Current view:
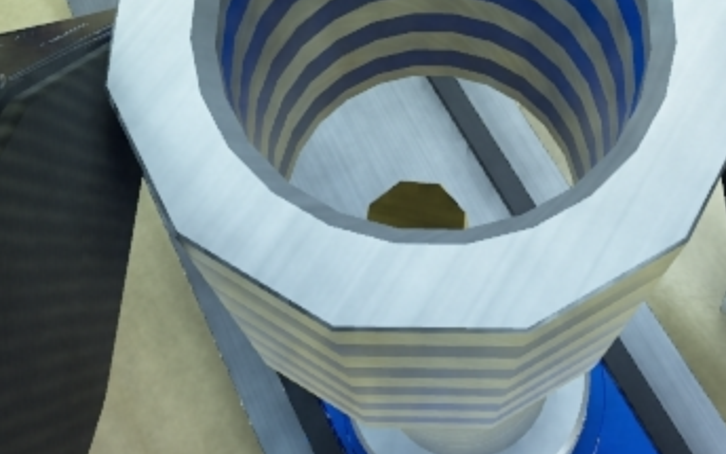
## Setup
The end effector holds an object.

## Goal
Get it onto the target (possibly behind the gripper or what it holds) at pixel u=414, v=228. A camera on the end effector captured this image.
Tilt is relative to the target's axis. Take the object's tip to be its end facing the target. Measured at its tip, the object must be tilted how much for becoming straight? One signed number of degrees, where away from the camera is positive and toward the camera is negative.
-3°
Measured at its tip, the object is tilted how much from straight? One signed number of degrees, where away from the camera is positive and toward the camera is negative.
+3°
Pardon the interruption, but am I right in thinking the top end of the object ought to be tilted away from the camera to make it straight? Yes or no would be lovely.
Yes
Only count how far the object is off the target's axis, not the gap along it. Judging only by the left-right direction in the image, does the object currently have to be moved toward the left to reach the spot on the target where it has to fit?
Yes
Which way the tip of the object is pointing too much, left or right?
It points too much to the left.
